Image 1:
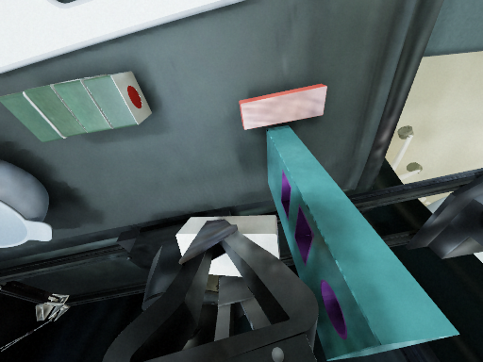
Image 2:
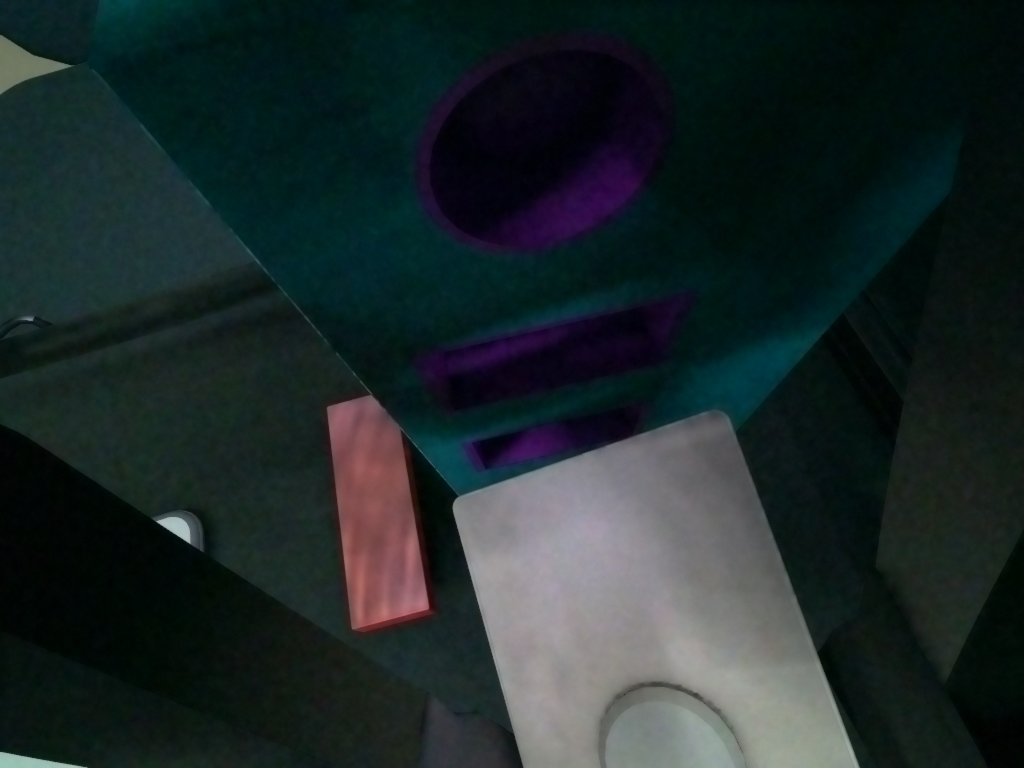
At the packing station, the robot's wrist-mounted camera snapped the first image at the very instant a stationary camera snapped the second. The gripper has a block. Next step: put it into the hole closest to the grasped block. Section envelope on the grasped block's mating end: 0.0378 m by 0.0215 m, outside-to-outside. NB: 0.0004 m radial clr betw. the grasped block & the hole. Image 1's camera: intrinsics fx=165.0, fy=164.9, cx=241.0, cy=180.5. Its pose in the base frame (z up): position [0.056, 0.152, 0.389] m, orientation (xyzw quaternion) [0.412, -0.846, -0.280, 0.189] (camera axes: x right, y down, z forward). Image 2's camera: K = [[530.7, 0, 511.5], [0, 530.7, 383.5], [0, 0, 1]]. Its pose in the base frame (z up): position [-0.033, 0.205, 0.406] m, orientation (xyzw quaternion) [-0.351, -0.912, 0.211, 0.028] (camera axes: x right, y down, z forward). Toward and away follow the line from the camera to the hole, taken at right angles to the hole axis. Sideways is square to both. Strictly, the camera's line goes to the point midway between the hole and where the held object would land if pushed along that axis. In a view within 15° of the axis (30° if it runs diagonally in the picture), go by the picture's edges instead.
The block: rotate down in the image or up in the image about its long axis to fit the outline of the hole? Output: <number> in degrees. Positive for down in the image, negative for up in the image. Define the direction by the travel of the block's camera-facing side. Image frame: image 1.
21
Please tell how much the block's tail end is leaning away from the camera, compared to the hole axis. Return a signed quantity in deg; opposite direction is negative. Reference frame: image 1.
9
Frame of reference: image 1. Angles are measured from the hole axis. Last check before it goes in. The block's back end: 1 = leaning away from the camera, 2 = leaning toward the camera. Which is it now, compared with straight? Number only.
1
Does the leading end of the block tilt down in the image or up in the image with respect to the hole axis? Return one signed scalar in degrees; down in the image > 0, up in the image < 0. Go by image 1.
10
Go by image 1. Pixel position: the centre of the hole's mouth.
[302, 236]
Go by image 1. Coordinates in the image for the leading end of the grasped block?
[279, 246]
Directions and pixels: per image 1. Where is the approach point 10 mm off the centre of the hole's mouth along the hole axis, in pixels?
[288, 238]
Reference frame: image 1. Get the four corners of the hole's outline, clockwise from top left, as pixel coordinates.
[299, 206], [313, 235], [305, 263], [294, 236]
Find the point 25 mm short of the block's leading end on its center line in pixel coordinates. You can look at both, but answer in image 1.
[244, 245]
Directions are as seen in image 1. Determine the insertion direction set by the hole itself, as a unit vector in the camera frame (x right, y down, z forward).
[0.99, -0.15, -0.01]
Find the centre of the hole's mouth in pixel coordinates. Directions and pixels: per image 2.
[554, 360]
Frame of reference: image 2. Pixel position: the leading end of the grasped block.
[595, 449]
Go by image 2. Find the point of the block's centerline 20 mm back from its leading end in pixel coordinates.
[639, 589]
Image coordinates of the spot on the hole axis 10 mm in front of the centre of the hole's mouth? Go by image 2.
[570, 415]
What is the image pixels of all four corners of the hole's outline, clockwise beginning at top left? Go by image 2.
[425, 356], [681, 297], [657, 364], [454, 411]
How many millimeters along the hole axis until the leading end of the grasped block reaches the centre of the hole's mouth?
17 mm
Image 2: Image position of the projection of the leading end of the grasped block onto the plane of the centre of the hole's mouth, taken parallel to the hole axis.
[565, 346]
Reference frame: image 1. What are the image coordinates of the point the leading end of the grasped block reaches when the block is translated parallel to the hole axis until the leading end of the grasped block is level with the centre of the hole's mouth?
[304, 243]
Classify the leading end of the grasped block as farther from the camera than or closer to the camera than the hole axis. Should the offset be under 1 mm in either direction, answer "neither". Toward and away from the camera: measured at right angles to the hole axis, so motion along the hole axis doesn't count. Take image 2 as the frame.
closer
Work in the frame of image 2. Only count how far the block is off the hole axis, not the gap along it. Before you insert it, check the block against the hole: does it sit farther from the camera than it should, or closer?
Closer
